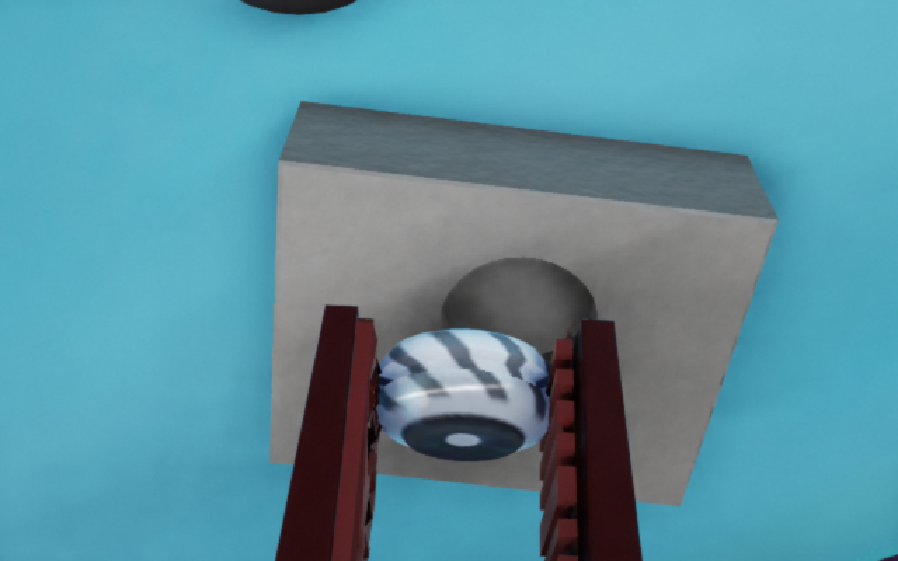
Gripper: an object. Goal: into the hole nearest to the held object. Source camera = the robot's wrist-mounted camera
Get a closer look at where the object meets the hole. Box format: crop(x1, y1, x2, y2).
crop(220, 61, 720, 561)
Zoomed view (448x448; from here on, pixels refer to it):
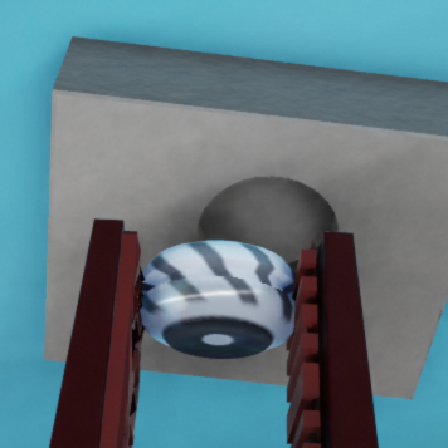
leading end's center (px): (220, 263)
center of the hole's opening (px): (267, 236)
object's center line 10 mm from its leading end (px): (218, 326)
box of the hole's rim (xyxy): [196, 176, 338, 291]
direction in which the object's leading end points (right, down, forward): [0.04, -0.86, 0.50]
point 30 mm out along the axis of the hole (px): (273, 360)
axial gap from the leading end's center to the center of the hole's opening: 18.9 mm
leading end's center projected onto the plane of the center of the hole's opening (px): (222, 193)
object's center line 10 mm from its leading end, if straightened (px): (219, 307)
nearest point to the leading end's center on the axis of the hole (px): (271, 309)

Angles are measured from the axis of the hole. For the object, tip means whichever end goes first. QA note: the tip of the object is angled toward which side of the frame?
Right

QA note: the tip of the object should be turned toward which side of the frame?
Left

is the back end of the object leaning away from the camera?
yes

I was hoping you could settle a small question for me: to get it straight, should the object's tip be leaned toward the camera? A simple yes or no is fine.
No

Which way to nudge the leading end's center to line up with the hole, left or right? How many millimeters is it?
right, 7.4 mm

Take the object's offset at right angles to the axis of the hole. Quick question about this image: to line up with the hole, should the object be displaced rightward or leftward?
It should be displaced rightward.

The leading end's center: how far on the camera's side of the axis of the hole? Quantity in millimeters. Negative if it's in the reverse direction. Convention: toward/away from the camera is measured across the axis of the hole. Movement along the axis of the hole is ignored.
8.8

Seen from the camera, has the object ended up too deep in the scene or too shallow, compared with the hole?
Too shallow
